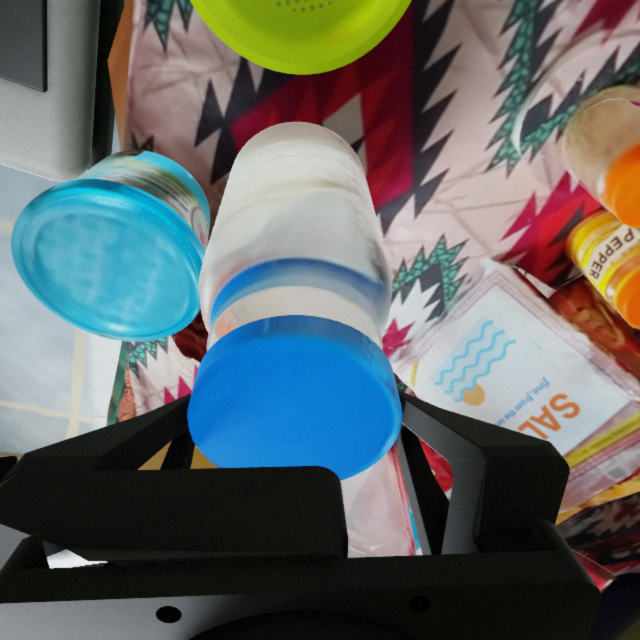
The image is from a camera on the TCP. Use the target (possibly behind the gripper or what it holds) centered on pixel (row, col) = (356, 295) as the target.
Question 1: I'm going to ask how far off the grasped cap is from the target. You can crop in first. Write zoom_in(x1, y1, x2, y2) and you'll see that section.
zoom_in(100, 170, 460, 530)
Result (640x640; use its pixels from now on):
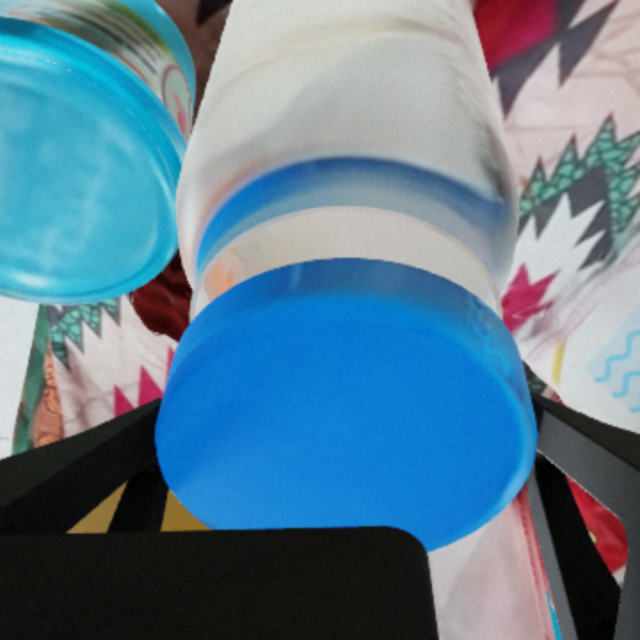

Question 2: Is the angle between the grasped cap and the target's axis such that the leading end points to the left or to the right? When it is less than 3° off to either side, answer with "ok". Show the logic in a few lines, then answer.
Leading end at (348, 396)
10 mm back along its center line: (348, 431)
If it were straight, that would be at (348, 433)
The difference has a component of 0.1 px to the right
At about 4.71 px/mm, that's 0.1 / 4.71 = 0.0 mm
Its tail end leans asin(0.0 / 10) = 0° that way
Answer: ok

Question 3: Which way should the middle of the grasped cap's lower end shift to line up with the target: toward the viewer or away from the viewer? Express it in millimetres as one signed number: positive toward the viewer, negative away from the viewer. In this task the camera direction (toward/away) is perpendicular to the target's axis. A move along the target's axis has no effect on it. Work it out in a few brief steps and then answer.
Leading end at (348, 396), target at (347, 331)
Gap along the axis ≈ 14.8 mm
Pushed straight on, it lands at (349, 348)
Its miss has a component of 16.7 px away from the viewer
Scale that way ≈ 2.98 px/mm
Offset = 16.7 / 2.98 = 5.6 mm
Answer: 5.6

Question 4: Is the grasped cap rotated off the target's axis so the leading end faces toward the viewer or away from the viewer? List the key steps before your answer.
Leading end at (348, 396)
10 mm back along its center line: (348, 431)
If it were straight, that would be at (348, 433)
The difference has a component of 1.3 px toward the viewer
At about 2.93 px/mm, that's 1.3 / 2.93 = 0.4 mm
Its tail end leans asin(0.4 / 10) = 2° that way, so its leading end points away from the viewer
Answer: away

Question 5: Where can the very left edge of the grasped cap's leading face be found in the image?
(171, 395)

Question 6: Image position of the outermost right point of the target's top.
(502, 333)

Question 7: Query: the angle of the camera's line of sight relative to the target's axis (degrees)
45°

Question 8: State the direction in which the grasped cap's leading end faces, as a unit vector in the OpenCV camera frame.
[-0.03, -0.62, 0.79]

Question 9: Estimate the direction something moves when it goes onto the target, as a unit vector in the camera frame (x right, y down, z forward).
[-0.03, -0.65, 0.76]
